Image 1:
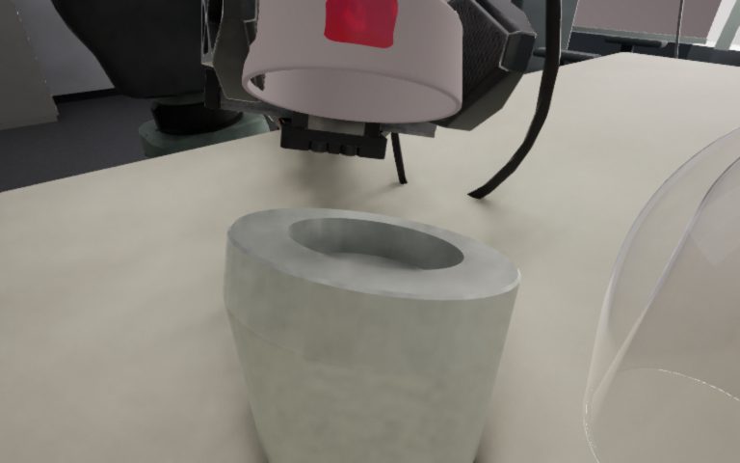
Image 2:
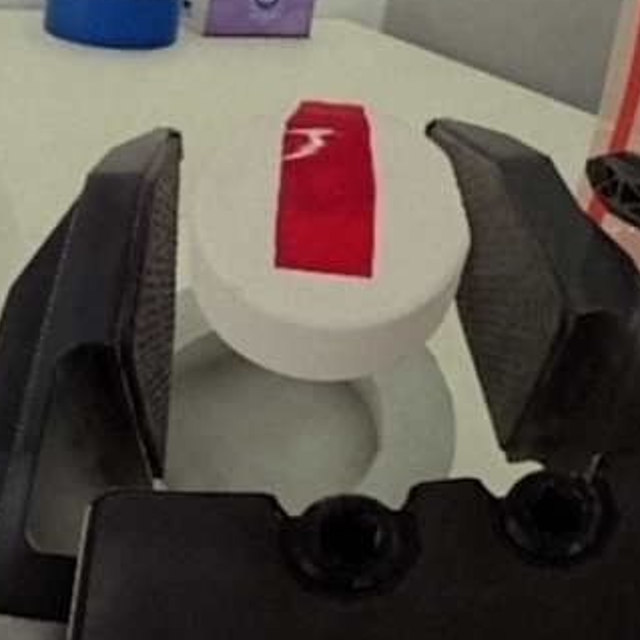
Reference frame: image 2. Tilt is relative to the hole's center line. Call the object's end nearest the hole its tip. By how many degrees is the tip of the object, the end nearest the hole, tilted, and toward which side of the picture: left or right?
3° to the left
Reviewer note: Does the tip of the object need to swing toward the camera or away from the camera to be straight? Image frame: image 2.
The tip needs to swing 9° toward the camera.
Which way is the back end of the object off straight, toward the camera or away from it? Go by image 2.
Toward the camera, by 9°.
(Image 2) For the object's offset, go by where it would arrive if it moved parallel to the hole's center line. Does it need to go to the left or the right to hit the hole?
left
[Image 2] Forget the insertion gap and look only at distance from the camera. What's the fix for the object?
Move it toward the camera.
